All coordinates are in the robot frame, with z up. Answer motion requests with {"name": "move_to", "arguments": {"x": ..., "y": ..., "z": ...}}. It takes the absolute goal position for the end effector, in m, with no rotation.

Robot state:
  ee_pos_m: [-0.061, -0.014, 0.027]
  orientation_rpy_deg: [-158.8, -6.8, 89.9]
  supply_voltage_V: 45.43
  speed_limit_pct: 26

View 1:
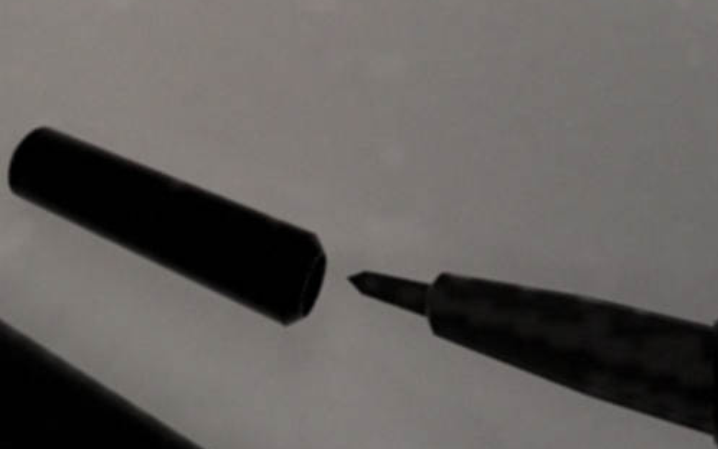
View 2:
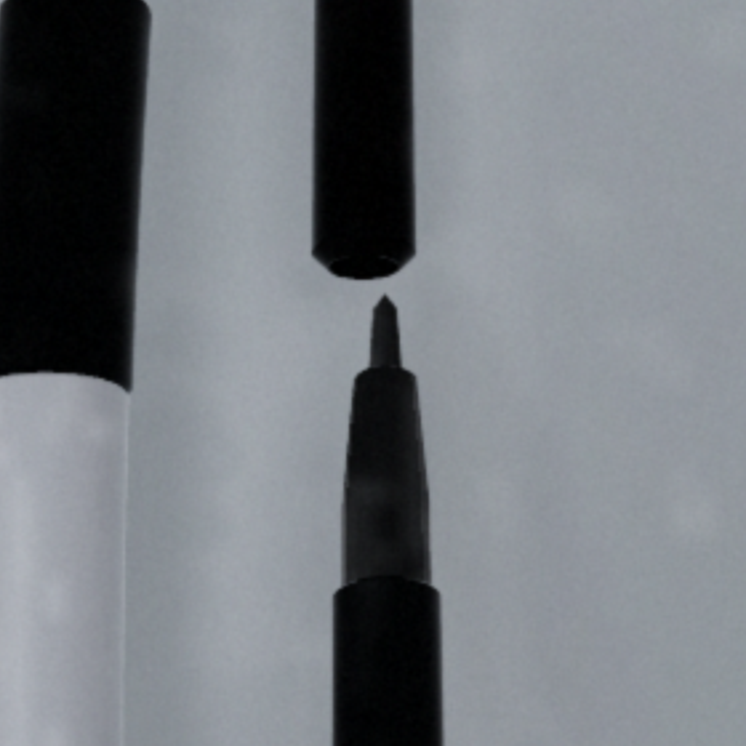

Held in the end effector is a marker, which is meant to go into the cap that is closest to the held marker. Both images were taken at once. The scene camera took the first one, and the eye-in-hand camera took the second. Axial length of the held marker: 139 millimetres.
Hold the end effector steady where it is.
{"name": "move_to", "arguments": {"x": -0.061, "y": -0.014, "z": 0.027}}
